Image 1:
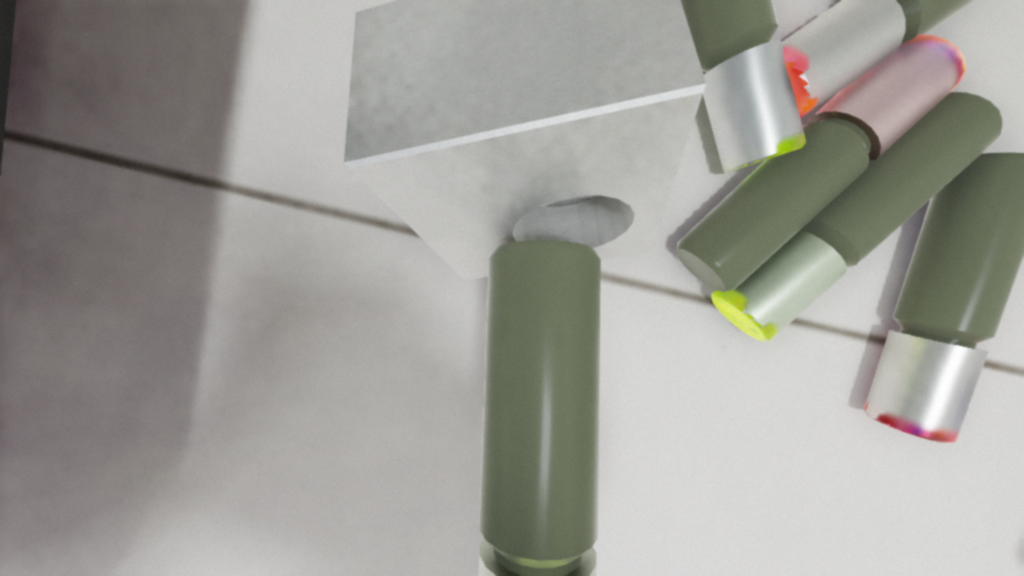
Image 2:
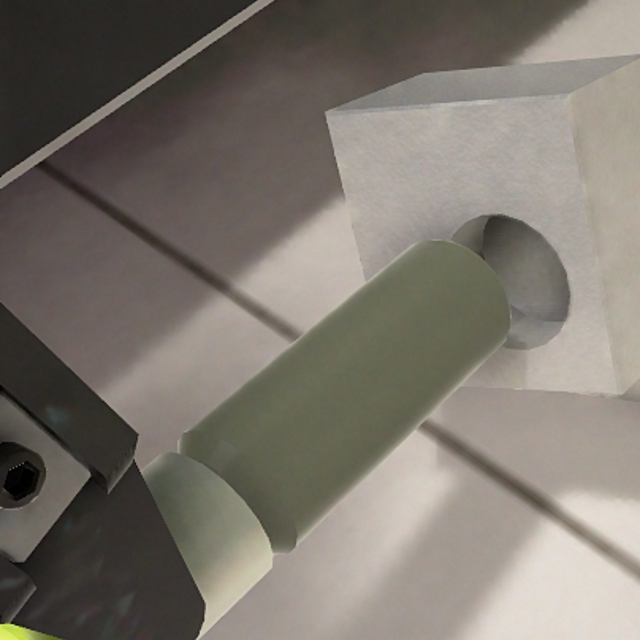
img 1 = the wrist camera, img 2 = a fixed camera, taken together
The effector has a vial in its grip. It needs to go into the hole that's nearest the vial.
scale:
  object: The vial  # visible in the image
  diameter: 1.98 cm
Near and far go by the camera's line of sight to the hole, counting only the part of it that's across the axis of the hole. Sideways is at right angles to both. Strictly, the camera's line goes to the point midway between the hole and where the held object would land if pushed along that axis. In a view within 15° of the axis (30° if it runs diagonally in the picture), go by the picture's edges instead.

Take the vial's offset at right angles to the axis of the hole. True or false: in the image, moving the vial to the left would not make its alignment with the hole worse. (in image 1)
False

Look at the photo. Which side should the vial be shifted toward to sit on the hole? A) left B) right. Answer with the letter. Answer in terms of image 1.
B

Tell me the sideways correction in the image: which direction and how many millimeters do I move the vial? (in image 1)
Right, 5 mm

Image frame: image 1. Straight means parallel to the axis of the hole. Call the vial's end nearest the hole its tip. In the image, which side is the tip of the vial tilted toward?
Right

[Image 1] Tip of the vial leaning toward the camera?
Yes
